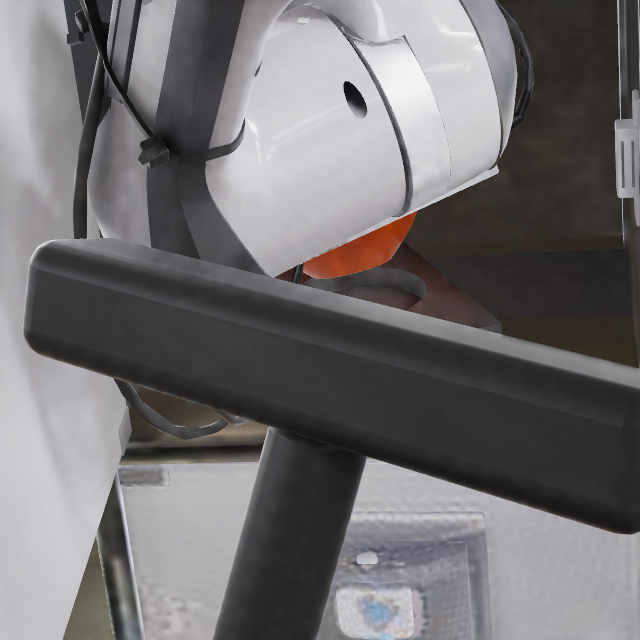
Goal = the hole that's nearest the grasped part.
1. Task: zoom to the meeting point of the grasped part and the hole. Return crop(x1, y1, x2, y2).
crop(240, 110, 520, 390)
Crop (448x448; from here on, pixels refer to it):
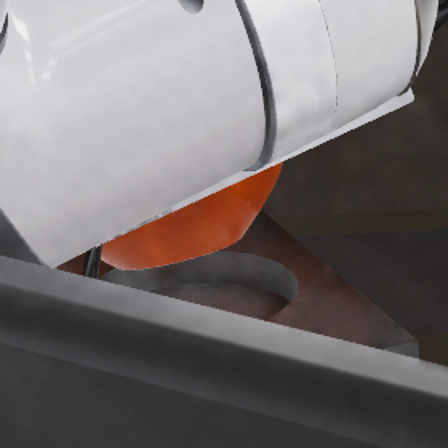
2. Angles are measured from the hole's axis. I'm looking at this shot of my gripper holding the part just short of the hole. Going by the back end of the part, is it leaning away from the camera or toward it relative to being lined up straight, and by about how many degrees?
Away from the camera, 13°
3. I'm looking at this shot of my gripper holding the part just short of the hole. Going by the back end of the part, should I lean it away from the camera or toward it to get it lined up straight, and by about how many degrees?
Toward the camera, 13°
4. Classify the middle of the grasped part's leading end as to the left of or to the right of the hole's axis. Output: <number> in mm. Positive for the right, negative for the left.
-1.9
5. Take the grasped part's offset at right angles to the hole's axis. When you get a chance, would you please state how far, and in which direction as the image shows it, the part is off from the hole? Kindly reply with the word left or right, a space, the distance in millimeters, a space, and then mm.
left 1.9 mm
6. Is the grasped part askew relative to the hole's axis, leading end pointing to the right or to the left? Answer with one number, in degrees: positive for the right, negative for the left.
9
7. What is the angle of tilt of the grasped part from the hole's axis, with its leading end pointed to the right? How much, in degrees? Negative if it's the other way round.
9
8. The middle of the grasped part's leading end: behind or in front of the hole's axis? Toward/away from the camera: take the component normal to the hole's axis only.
behind
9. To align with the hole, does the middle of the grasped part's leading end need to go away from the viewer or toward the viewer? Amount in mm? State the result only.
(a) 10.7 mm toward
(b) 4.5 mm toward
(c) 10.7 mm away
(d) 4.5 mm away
a
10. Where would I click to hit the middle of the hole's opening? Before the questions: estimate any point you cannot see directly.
[188, 292]
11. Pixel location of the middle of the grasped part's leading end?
[179, 252]
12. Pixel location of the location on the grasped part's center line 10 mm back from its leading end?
[173, 226]
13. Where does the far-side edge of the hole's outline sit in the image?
[185, 251]
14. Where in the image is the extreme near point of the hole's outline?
[193, 336]
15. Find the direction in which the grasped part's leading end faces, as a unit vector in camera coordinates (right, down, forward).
[0.25, 0.95, 0.17]
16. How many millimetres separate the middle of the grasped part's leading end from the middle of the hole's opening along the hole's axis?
11.7 mm
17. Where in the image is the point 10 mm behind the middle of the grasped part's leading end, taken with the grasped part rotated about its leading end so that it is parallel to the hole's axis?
[177, 227]
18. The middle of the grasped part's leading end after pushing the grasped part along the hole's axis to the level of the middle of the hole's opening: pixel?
[182, 282]
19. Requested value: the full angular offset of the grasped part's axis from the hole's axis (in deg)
16
